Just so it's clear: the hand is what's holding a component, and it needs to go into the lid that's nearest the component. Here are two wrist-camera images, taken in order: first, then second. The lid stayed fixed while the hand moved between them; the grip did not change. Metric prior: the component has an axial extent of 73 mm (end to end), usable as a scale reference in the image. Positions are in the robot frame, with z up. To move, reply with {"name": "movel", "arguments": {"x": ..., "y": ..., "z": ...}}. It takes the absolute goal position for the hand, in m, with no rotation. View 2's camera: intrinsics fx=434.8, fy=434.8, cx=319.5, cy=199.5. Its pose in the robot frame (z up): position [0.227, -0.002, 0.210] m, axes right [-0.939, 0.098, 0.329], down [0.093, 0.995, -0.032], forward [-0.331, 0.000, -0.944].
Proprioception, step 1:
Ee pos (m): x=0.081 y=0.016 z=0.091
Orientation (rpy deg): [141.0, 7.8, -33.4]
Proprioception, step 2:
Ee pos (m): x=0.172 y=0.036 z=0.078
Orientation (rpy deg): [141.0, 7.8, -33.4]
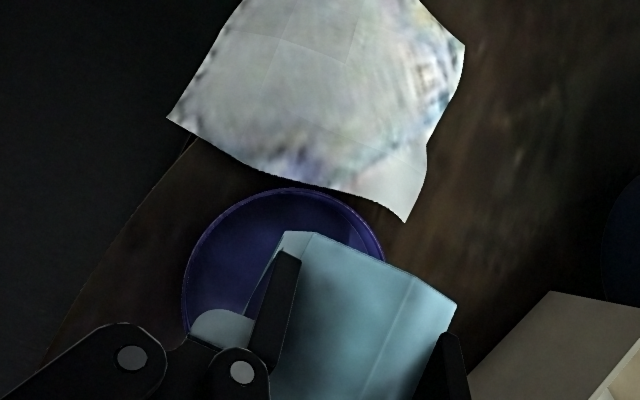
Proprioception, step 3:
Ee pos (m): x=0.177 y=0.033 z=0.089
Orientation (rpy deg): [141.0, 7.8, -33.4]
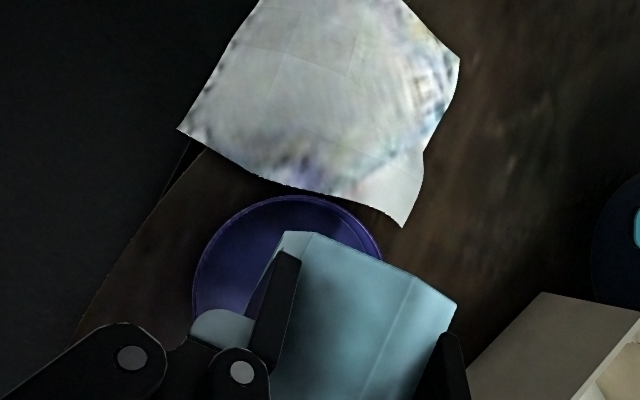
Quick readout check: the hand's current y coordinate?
0.033 m
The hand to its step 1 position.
{"name": "movel", "arguments": {"x": 0.081, "y": 0.016, "z": 0.091}}
